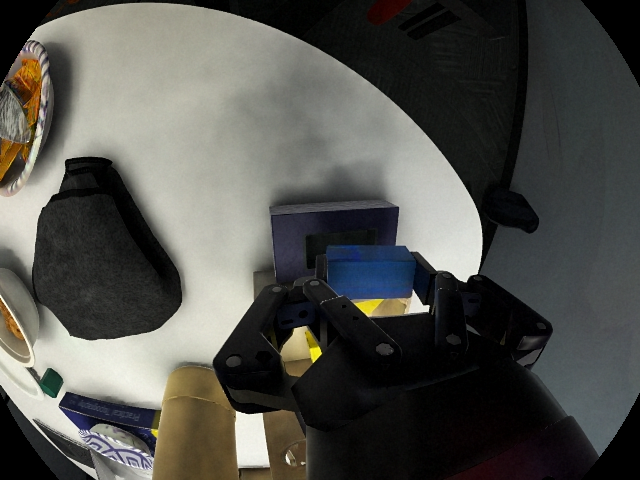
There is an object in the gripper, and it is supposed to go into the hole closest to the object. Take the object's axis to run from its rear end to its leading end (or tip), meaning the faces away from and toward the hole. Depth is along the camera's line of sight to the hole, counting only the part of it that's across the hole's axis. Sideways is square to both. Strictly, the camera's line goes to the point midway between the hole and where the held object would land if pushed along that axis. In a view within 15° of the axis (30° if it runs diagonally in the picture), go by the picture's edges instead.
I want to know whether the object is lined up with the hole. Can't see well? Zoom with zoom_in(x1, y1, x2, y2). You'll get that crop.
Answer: zoom_in(250, 190, 400, 340)
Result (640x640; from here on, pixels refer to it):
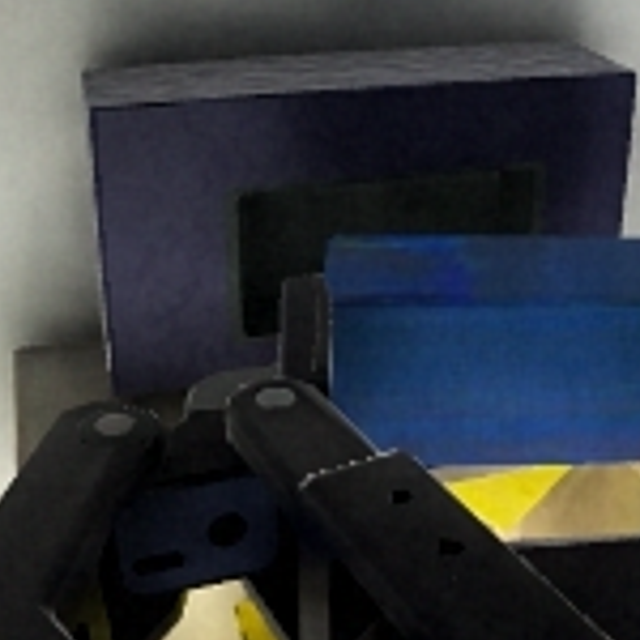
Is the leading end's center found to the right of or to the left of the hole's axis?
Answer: right
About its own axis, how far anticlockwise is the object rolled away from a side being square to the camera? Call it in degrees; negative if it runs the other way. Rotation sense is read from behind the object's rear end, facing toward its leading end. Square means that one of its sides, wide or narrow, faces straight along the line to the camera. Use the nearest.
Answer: -17
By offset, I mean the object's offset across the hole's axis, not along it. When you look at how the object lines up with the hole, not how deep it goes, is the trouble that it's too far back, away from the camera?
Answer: Yes
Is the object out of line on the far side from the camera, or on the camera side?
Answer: On the far side from the camera, 7.8 mm.
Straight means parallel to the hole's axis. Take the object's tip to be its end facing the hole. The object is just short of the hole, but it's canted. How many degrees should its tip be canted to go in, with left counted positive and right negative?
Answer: +12°
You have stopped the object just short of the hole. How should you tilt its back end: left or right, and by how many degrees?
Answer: Right, 12°
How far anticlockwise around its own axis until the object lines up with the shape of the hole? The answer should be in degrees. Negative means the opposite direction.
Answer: 0
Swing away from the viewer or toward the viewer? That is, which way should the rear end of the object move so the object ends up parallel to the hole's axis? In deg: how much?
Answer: 13° away
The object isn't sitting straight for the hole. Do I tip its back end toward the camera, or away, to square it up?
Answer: Away
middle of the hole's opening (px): (391, 252)
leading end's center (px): (497, 311)
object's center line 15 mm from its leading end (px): (508, 351)
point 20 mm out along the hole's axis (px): (428, 296)
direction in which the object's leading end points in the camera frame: [0.06, -0.34, 0.94]
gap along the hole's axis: 26.5 mm
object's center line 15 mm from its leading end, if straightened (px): (534, 351)
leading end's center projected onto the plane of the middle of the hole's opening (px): (442, 252)
